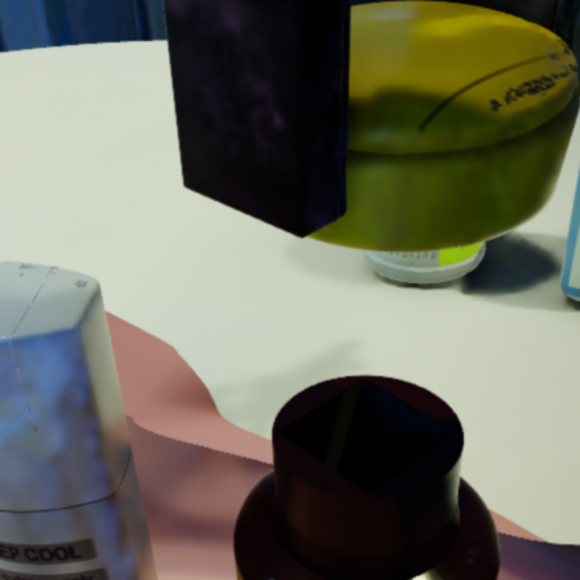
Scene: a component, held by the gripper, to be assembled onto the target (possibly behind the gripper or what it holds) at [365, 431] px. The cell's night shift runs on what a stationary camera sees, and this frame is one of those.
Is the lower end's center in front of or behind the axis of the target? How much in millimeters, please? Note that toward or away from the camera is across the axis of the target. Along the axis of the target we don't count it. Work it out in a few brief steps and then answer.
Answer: Lower end at (394, 168), target at (365, 431)
Gap along the axis ≈ 47.6 mm
Pushed straight on, it lands at (382, 439)
Its miss has a component of 7.2 px toward the viewer
Scale that way ≈ 3.93 px/mm
Offset = 7.2 / 3.93 = 1.8 mm
Answer: 1.8 mm in front
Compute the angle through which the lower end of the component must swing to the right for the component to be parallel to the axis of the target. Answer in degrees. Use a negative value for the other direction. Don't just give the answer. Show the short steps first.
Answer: Lower end at (394, 168)
10 mm back along its center line: (401, 93)
If it were straight, that would be at (397, 91)
The difference has a component of 3.5 px to the right
At about 8.33 px/mm, that's 3.5 / 8.33 = 0.4 mm
Its upper end leans asin(0.4 / 10) = 2° that way, so its lower end points to the left
Answer: +2
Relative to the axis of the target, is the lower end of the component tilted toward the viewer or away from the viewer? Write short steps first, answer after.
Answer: If it were straight, the component would be seen about 66° from end-on
It's seen about 63° from end-on
Its upper end leans 66 - 63 = 3° toward the viewer, so its lower end points away from the viewer
Answer: Away
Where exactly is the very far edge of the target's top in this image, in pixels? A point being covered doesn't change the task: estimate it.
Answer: (368, 374)
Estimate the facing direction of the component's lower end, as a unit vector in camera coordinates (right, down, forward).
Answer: [0.08, 0.73, 0.68]
